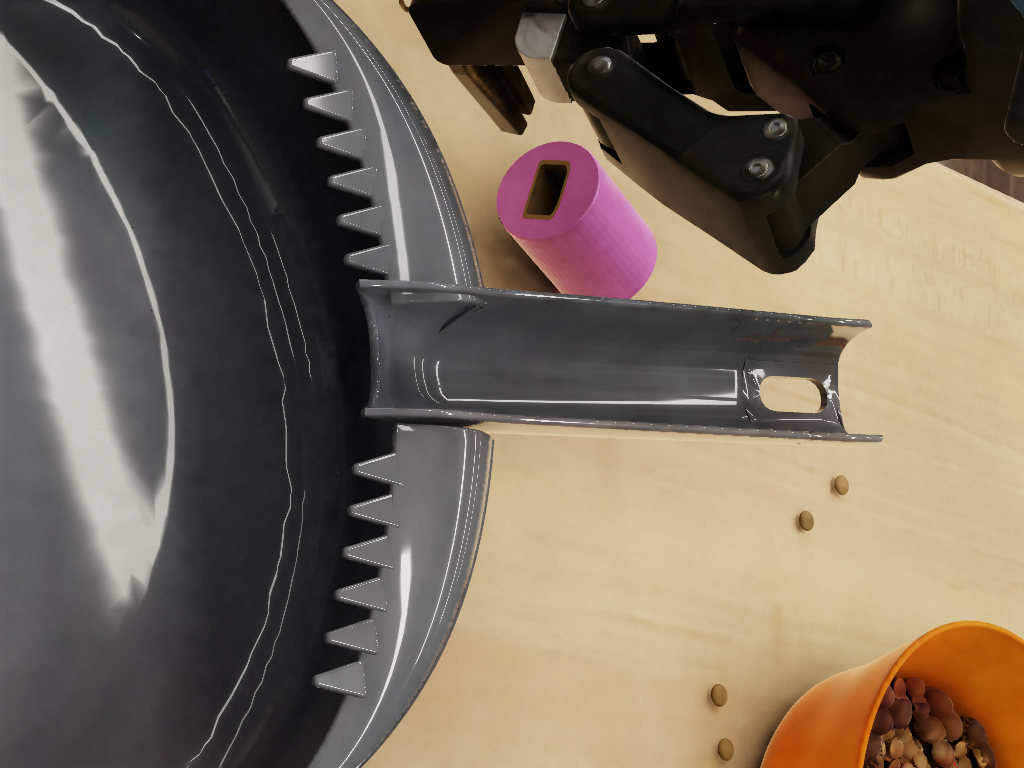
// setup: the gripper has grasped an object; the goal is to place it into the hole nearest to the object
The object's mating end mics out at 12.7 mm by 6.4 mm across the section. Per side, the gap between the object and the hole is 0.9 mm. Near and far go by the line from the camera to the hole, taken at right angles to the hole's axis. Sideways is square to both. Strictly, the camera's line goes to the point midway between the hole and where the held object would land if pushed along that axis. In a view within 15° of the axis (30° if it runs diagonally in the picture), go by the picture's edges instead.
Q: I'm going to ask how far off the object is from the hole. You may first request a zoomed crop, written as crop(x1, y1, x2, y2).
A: crop(380, 0, 660, 280)
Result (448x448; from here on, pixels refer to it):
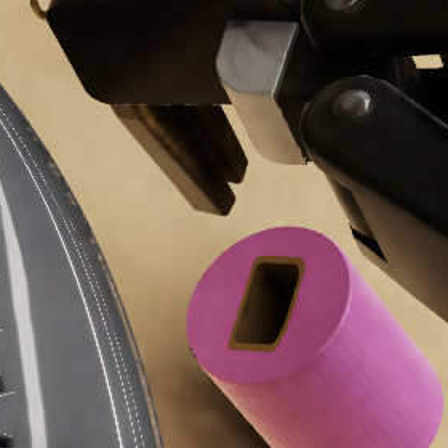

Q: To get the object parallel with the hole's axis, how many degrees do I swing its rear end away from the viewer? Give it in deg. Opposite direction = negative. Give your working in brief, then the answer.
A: If it were straight, the object would be seen about 42° from end-on
It's seen about 38° from end-on
Its rear end leans 42 - 38 = 4° toward the viewer, so its leading end points away from the viewer
Answer: 4

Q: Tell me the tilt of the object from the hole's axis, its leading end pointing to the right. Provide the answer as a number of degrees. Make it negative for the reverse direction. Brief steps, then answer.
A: Leading end at (222, 191)
20 mm back along its center line: (180, 118)
If it were straight, that would be at (165, 119)
The difference has a component of 13.0 px to the right
At about 6.91 px/mm, that's 13.0 / 6.91 = 1.9 mm
Its rear end leans asin(1.9 / 20) = 5° that way, so its leading end points to the left
Answer: -5

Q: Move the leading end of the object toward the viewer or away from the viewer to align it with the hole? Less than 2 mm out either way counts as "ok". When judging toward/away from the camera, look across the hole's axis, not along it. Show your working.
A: Leading end at (222, 191), hole at (267, 303)
Gap along the axis ≈ 32.5 mm
Pushed straight in, it lands at (310, 300)
Its miss has a component of 24.7 px toward the viewer
Scale that way ≈ 4.94 px/mm
Offset = 24.7 / 4.94 = 5.0 mm
Answer: Away

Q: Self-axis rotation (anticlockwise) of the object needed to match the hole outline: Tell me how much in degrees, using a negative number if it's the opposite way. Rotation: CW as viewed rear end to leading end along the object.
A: 7

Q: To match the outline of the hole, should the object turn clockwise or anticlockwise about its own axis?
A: Anticlockwise
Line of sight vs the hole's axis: 40°
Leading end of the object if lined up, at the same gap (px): (178, 195)
